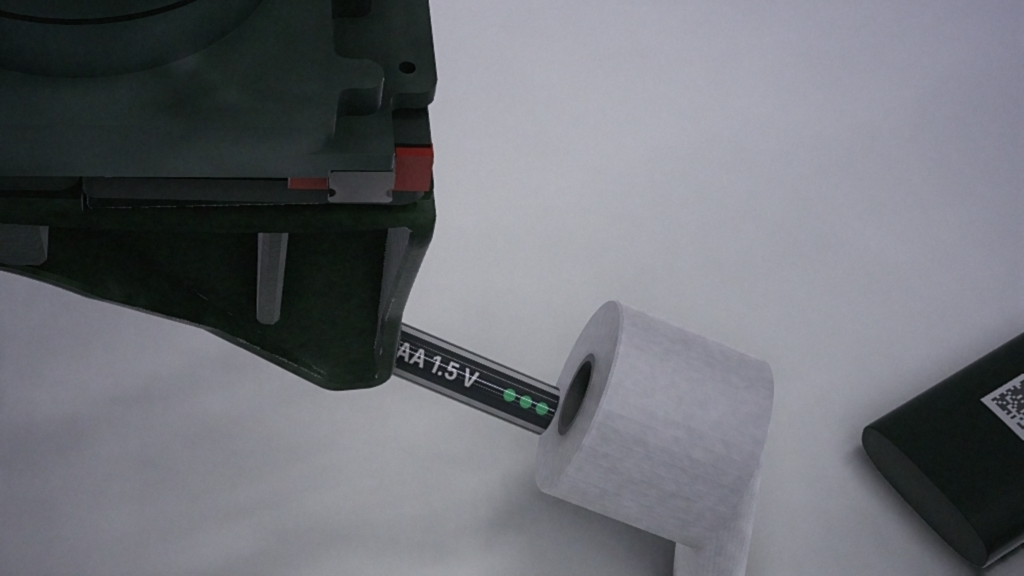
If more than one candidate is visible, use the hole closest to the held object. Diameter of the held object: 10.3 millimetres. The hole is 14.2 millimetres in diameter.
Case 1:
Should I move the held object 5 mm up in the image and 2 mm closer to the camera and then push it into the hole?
No. Tilt the held object's tail end 3 deg farther from the camera, pivoting on its leading end. Then make that move, and push it straight in.
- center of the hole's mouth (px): (576,394)
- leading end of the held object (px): (550,412)
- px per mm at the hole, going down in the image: 5.1
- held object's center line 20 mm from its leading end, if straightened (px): (457,376)
